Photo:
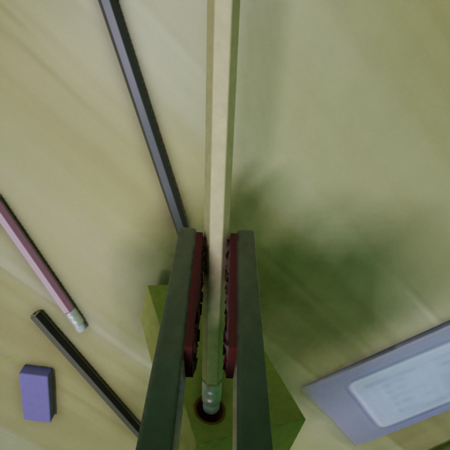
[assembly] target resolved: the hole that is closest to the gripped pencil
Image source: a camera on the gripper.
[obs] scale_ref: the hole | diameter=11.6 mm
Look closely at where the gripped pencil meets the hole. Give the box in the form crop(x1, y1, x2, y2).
crop(170, 350, 270, 450)
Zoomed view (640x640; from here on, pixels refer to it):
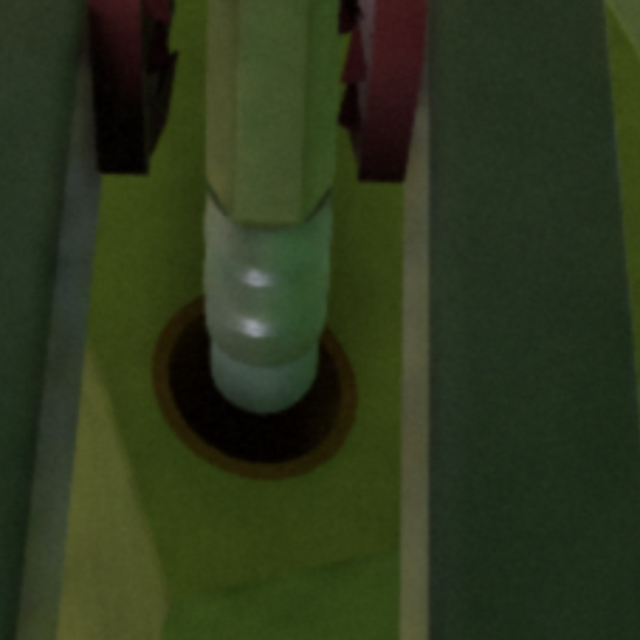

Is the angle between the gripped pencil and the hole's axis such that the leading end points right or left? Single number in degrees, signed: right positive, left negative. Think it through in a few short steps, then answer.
Leading end at (263, 371)
30 mm back along its center line: (274, 37)
If it were straight, that would be at (377, 47)
The difference has a component of 100.7 px left
At about 16.72 px/mm, that's 100.7 / 16.72 = 6.0 mm
Its tail end leans asin(6.0 / 30) = 12° that way, so its leading end points right
So: 12

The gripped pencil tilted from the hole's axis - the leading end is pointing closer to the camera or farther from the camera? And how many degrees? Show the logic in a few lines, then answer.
If it were straight, the gripped pencil would be seen about 39° from end-on
It's seen about 37° from end-on
Its tail end leans 39 - 37 = 2° closer to the camera, so its leading end points farther from the camera
So: 2° farther

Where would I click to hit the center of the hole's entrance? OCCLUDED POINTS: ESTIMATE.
(255, 380)

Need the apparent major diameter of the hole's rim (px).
181

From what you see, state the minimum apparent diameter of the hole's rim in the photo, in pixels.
153

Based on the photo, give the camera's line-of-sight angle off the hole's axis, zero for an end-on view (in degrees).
38

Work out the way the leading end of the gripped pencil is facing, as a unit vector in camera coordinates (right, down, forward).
[-0.04, 0.89, 0.45]

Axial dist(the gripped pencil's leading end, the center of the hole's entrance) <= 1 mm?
Yes

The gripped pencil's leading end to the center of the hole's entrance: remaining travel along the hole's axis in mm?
0.7 mm

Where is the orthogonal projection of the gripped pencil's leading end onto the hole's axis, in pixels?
(257, 373)

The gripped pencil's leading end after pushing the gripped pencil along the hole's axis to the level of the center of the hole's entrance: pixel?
(261, 378)
